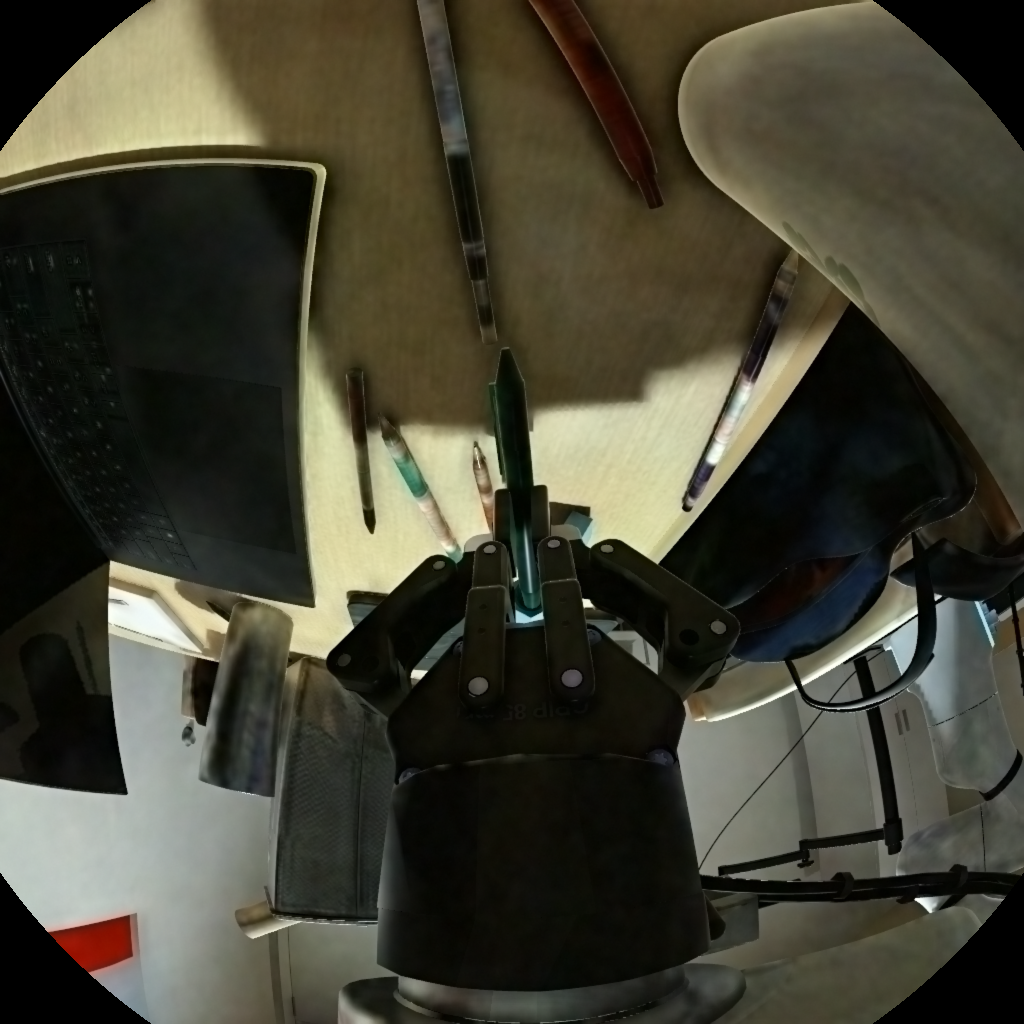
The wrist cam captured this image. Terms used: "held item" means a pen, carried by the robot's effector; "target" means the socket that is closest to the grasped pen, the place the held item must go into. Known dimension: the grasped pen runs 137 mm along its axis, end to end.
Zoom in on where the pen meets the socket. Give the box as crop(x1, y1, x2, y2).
crop(470, 550, 580, 660)
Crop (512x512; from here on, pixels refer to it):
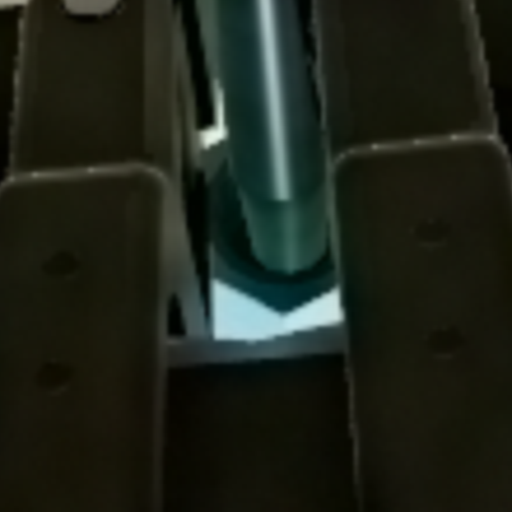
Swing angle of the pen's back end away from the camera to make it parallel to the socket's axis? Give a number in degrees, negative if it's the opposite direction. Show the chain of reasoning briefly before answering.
If it were straight, the pen would be seen about 25° from end-on
It's seen about 42° from end-on
Its back end leans 42 - 25 = 17° farther from the camera, so its leading end points closer to the camera
Answer: -17
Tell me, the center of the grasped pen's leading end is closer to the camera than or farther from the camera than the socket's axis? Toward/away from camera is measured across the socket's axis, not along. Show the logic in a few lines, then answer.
Leading end at (290, 245), socket at (286, 208)
Gap along the axis ≈ 2.6 mm
Pushed straight in, it lands at (291, 254)
Its miss has a component of 46.0 px closer to the camera
Scale that way ≈ 7.49 px/mm
Offset = 46.0 / 7.49 = 6.1 mm
Answer: closer
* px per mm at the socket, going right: 8.3
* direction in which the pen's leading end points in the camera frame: [0.10, 0.81, 0.58]
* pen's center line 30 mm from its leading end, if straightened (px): (276, 125)
